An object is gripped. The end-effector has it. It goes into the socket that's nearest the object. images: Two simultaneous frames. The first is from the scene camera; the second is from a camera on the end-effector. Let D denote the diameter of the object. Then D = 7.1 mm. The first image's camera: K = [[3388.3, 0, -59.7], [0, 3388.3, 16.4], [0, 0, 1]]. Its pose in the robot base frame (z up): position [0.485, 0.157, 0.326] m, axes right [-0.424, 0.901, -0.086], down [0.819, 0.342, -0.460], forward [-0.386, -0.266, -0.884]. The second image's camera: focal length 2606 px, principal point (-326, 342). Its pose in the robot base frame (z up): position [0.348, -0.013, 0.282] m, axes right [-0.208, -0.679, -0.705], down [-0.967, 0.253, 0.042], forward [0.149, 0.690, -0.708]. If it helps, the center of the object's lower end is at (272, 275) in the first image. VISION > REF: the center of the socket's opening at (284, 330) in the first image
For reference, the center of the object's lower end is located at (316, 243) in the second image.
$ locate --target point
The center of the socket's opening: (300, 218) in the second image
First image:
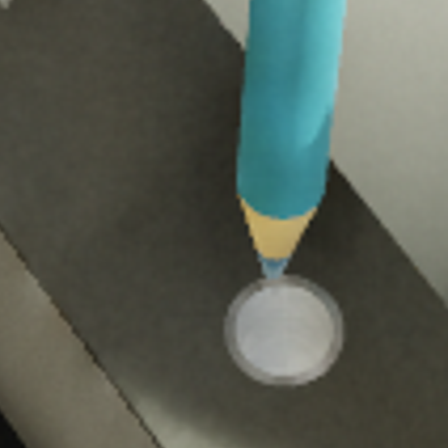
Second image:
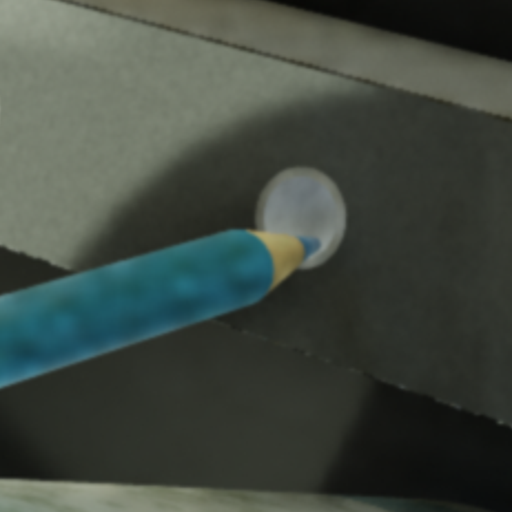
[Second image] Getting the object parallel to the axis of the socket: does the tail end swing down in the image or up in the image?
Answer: Up
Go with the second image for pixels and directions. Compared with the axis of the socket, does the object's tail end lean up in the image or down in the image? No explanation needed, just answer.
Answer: Down
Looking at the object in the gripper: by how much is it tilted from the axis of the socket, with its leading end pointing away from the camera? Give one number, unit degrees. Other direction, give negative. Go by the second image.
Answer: 3
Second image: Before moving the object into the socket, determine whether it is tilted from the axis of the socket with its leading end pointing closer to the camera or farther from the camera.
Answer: Farther
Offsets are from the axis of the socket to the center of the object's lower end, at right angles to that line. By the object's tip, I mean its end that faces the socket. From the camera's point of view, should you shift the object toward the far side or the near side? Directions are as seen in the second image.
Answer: The far side
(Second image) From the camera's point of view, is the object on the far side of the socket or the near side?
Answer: The near side
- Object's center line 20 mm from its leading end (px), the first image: (284, 145)
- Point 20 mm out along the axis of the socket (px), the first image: (284, 233)
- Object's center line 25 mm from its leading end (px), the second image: (179, 285)
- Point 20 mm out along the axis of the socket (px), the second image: (183, 220)
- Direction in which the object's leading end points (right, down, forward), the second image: [0.66, -0.18, 0.73]
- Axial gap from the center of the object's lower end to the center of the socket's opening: 2.4 mm
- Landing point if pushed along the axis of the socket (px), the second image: (329, 243)
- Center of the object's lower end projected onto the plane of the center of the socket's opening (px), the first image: (272, 286)
